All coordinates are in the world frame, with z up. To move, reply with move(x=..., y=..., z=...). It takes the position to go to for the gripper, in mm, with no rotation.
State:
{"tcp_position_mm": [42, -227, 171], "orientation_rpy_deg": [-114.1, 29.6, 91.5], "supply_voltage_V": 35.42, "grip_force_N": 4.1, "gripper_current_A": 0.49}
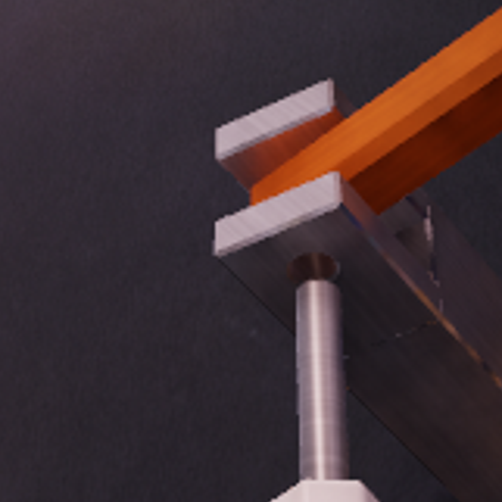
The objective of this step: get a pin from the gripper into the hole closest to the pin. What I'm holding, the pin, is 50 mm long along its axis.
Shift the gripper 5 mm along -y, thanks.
move(x=42, y=-232, z=171)
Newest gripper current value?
0.49 A
